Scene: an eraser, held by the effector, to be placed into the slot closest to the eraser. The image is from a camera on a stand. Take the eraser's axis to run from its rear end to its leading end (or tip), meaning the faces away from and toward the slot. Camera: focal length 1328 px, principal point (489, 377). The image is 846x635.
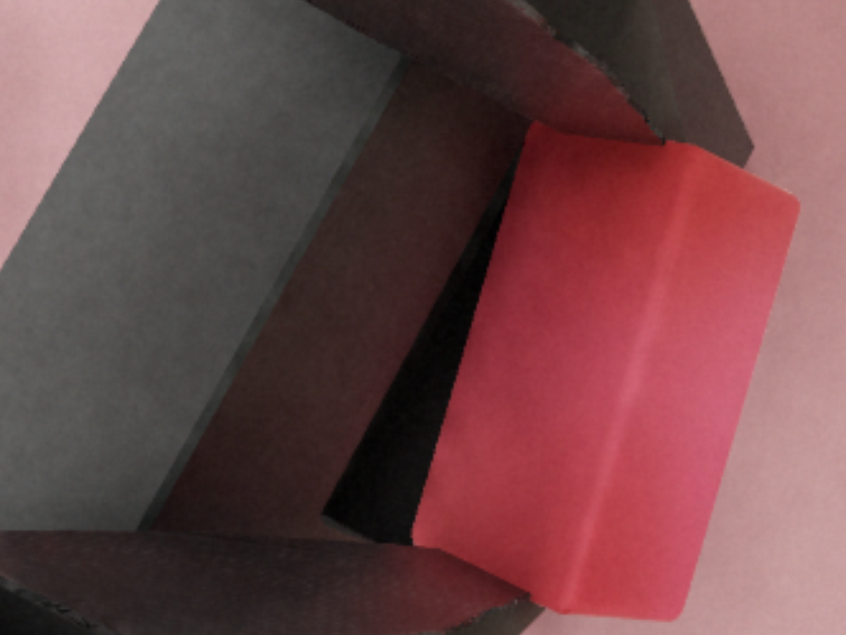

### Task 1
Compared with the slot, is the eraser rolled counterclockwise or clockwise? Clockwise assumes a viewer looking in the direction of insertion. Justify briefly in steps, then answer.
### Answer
Across its leading end, its midline runs from (465, 551) to (584, 139)
Matched to the slot, that would run from (428, 539) to (616, 162)
So it's rolled about 15° counterclockwise
So: counterclockwise

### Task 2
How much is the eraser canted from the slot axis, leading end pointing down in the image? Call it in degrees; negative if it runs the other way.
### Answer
+5

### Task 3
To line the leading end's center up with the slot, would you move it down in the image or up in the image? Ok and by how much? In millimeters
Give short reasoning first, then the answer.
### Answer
Leading end at (524, 346), slot at (486, 335)
Gap along the axis ≈ 4.3 mm
Pushed straight in, it lands at (487, 330)
Its miss has a component of 4.9 px up in the image
Scale that way ≈ 10.54 px/mm
Offset = 4.9 / 10.54 = 0.5 mm
So: down, 0.5 mm

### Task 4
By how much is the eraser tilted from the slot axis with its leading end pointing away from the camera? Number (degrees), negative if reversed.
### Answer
+17

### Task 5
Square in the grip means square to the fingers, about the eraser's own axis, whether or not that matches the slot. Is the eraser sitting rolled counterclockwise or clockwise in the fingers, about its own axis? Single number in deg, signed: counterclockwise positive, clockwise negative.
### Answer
0
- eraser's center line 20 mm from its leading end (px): (689, 394)
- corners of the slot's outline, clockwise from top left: (557, 77), (626, 182), (421, 569), (317, 520)
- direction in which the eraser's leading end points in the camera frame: [-0.66, -0.21, 0.72]
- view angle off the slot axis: 60 degrees
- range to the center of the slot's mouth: 12.6 cm
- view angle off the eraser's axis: 45 degrees
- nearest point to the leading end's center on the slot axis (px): (523, 351)
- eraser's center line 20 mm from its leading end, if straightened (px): (712, 426)
